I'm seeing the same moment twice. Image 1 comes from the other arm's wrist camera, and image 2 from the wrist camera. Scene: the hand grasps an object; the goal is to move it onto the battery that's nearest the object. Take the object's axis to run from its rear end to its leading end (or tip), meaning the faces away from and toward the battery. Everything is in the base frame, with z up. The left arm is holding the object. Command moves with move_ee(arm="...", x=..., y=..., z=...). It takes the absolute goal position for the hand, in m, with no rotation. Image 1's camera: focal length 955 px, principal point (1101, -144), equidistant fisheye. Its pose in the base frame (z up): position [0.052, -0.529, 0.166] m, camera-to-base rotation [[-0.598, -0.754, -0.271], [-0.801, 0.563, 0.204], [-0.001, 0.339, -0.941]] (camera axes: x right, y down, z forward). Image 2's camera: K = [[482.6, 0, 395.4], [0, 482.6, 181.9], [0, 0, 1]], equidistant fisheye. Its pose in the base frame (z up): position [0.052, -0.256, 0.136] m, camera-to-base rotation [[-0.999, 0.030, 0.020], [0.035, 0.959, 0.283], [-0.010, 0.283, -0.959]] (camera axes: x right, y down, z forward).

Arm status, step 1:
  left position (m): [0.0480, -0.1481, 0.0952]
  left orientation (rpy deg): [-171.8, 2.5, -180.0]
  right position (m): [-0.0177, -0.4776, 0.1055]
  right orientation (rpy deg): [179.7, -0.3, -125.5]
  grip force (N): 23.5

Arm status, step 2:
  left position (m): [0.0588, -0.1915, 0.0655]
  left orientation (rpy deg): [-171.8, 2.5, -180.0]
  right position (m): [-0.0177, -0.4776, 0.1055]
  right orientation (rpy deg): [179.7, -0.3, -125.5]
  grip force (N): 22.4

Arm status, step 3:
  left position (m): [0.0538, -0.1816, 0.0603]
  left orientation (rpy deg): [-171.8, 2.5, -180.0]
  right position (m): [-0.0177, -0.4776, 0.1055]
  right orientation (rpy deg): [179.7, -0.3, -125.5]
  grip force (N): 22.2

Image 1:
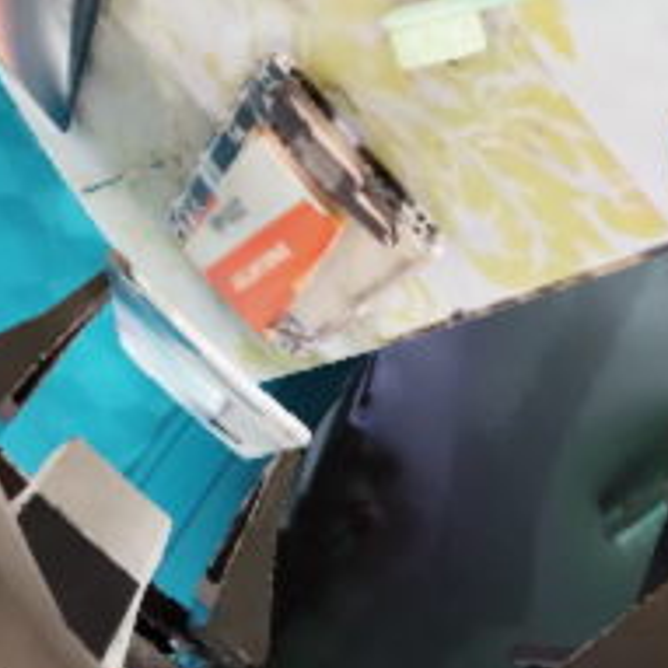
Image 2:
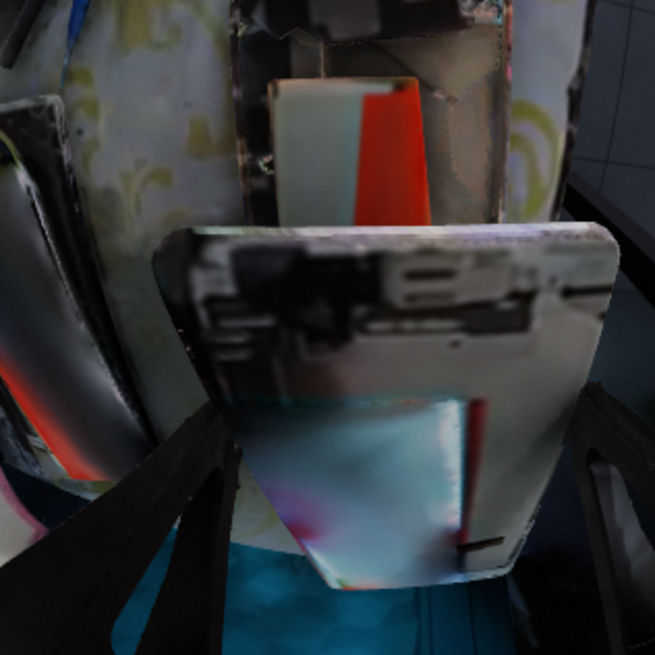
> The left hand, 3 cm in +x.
move_ee(arm="left", x=0.0838, y=-0.1816, z=0.0603)

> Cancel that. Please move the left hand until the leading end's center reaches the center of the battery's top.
move_ee(arm="left", x=0.0631, y=-0.2157, z=0.0175)
